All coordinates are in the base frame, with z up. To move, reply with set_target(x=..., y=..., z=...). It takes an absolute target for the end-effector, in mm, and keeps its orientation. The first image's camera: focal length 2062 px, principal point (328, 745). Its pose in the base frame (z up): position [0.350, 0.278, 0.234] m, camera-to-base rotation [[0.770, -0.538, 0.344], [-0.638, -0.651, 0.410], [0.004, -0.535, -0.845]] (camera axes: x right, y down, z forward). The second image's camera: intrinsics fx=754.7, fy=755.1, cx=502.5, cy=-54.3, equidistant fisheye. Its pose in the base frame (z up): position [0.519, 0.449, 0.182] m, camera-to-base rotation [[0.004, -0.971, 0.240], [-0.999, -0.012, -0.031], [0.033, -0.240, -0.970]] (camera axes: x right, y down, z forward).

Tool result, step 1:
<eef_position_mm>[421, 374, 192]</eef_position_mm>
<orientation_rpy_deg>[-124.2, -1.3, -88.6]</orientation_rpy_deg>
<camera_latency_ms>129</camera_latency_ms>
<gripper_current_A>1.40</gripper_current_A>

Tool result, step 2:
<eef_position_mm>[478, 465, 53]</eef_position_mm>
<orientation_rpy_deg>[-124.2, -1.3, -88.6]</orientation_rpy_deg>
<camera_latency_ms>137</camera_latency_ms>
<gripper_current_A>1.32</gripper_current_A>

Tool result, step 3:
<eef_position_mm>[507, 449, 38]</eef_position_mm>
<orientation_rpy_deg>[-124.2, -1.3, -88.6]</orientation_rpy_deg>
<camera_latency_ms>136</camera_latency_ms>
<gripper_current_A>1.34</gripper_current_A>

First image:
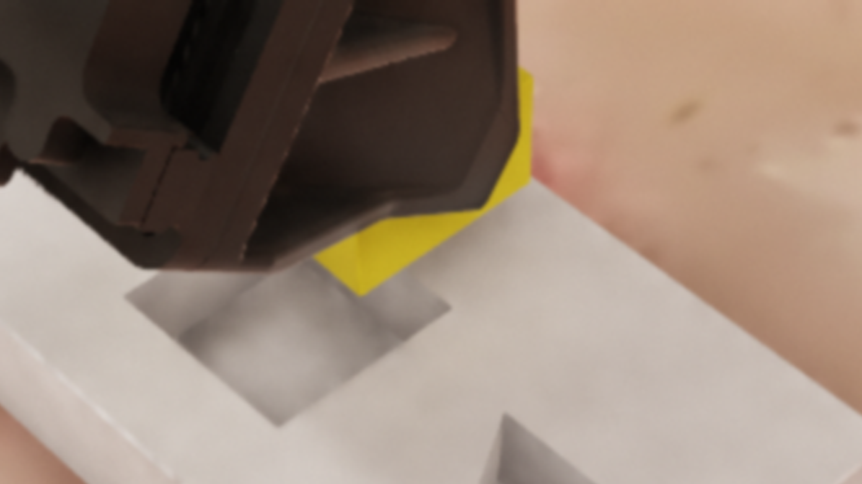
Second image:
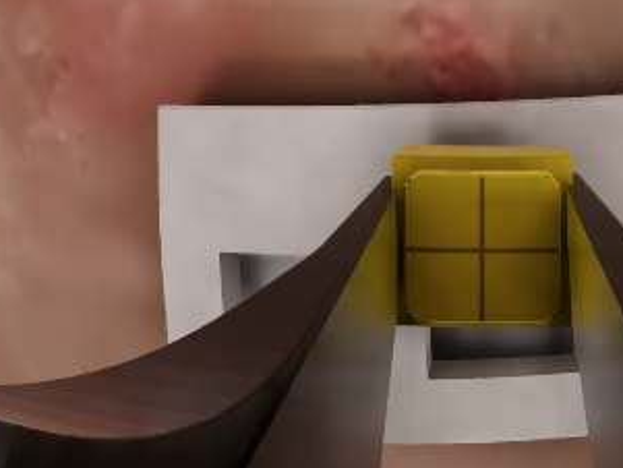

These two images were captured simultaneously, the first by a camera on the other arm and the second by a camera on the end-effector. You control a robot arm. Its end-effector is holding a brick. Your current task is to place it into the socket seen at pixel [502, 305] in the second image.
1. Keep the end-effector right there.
set_target(x=507, y=449, z=38)
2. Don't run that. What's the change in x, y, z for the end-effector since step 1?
[86, 75, -154]
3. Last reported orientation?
[-124.2, -1.3, -88.6]
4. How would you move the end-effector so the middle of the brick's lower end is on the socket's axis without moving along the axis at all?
set_target(x=488, y=445, z=38)
